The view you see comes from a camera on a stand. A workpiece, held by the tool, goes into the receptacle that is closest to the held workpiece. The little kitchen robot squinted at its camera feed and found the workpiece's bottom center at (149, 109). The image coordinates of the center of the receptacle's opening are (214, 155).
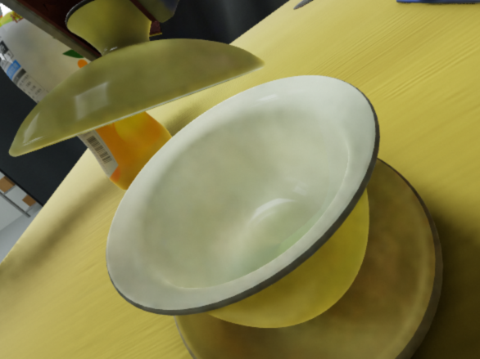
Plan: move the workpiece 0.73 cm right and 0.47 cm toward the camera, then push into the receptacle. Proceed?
Not yet. Swing the workpiece's top 18° left and 11° toward the camera, pivoting on its bottom. Then make that move, and guide it straight in.
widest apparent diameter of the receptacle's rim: 299 px
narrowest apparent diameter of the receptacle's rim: 163 px
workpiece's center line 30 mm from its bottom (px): (114, 16)
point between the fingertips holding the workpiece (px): (133, 22)
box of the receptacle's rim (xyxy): [111, 77, 368, 302]
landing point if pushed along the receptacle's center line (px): (194, 164)
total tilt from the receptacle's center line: 21°
